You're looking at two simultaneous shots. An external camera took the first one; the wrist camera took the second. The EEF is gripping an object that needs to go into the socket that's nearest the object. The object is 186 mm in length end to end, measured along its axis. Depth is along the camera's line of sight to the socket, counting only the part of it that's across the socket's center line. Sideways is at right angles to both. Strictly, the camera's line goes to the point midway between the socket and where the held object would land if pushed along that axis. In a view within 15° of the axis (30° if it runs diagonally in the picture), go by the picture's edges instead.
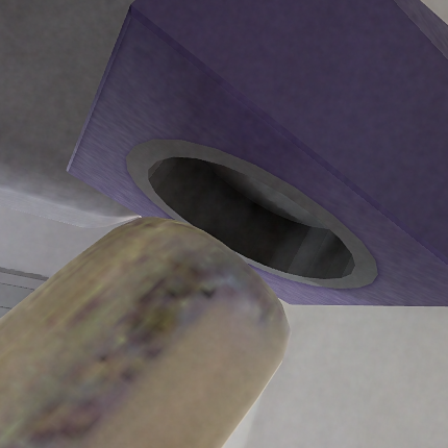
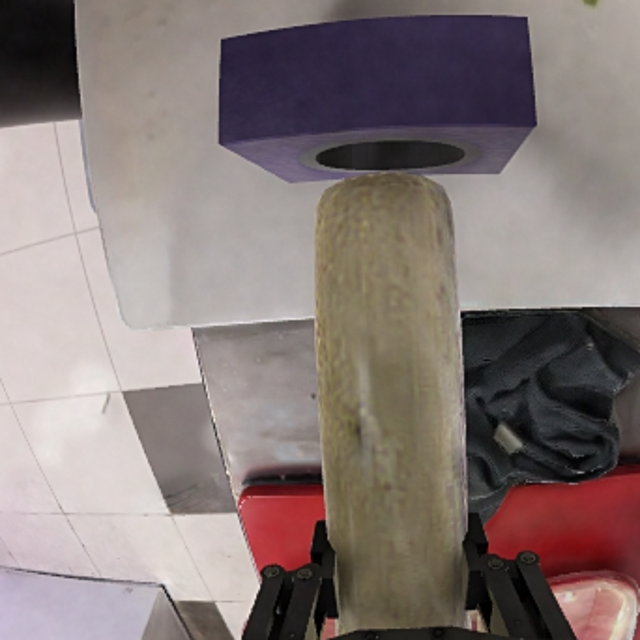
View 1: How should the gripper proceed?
Swing the object's rear end 11.6° to the right and 4.6° further from the camera, pivoting on its leading end. Shift the object 2.6 mm nearer to the camera. Then push it straight in.
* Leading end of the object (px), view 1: (222, 270)
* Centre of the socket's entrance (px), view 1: (250, 227)
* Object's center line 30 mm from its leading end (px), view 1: (103, 399)
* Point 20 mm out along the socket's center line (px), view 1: (199, 311)
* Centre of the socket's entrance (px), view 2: (390, 157)
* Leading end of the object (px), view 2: (383, 187)
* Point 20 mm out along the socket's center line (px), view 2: (392, 215)
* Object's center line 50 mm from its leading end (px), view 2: (389, 335)
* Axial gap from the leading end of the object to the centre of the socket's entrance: 10.4 mm
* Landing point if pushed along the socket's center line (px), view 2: (382, 157)
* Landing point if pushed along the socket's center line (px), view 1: (247, 229)
